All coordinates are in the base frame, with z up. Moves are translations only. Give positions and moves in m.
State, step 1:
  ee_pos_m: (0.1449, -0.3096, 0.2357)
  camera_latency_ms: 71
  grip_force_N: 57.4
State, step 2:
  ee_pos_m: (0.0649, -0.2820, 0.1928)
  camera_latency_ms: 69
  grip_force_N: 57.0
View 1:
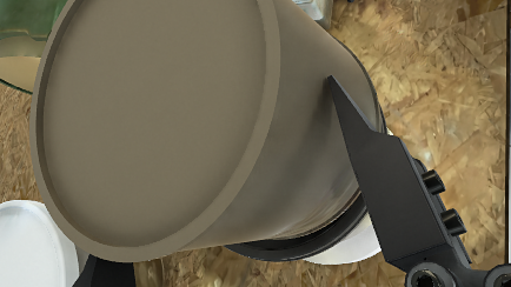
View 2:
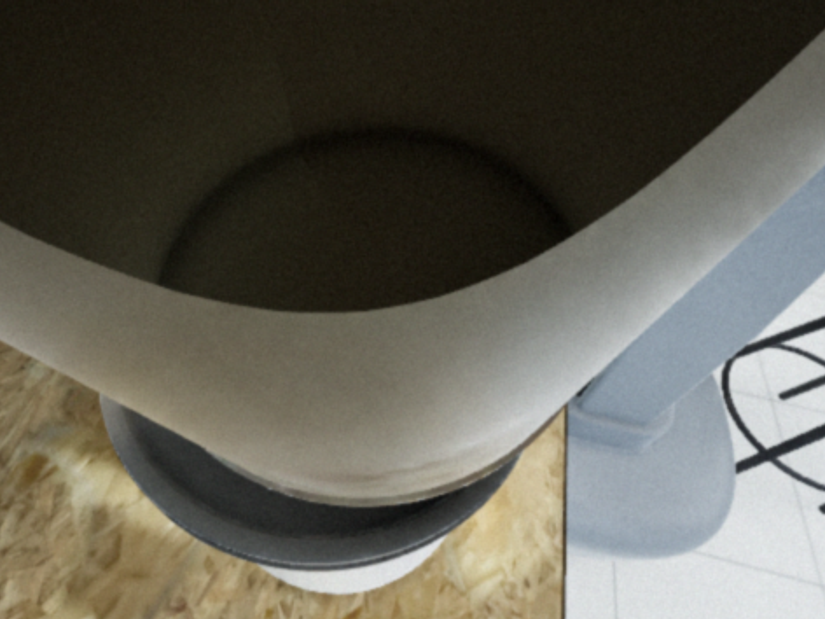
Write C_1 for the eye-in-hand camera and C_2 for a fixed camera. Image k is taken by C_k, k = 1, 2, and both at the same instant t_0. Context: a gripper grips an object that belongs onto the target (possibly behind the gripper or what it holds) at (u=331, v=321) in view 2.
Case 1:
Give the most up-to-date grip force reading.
57.0 N
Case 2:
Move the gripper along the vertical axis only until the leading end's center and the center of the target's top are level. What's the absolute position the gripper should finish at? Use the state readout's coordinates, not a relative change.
(0.0649, -0.2820, 0.1749)
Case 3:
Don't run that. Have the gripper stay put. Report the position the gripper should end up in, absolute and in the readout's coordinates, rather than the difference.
(0.0649, -0.2820, 0.1928)
